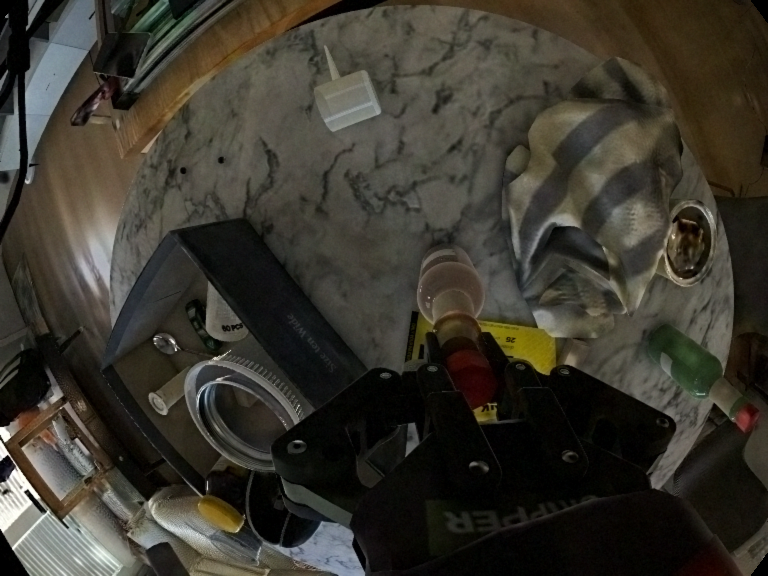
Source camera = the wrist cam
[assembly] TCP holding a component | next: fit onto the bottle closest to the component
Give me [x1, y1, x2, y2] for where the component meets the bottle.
[400, 310, 510, 420]
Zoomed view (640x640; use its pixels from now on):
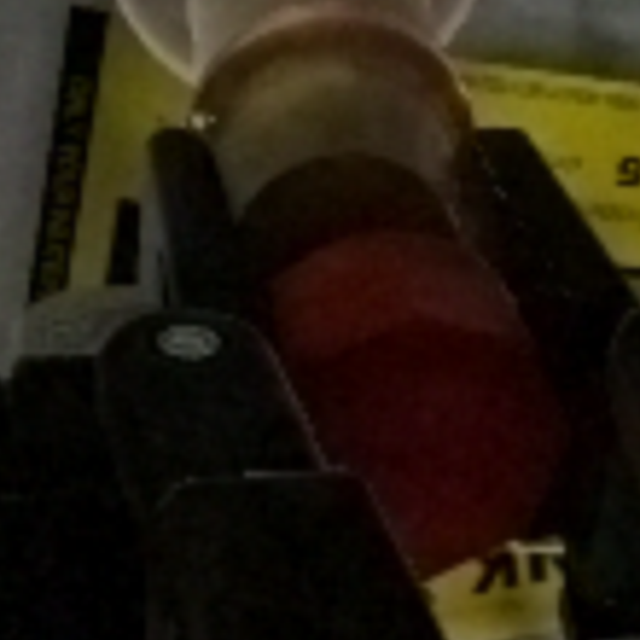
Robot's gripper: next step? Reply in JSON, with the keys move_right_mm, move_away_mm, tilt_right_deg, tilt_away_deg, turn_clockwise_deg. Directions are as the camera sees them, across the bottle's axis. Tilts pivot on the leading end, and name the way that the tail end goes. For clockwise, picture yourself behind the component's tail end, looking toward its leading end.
{"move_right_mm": -1.7, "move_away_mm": -9.1, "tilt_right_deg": -7, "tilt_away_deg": 0, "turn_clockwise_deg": 0}
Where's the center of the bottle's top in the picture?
[343, 256]
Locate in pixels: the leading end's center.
[379, 361]
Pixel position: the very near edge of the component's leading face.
[361, 232]
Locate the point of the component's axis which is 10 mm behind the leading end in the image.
[404, 426]
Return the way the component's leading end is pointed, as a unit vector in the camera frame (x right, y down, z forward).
[0.04, -0.26, 0.97]
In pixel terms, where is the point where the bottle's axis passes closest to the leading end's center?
[344, 267]
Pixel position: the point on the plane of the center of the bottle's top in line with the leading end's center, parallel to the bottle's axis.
[377, 350]
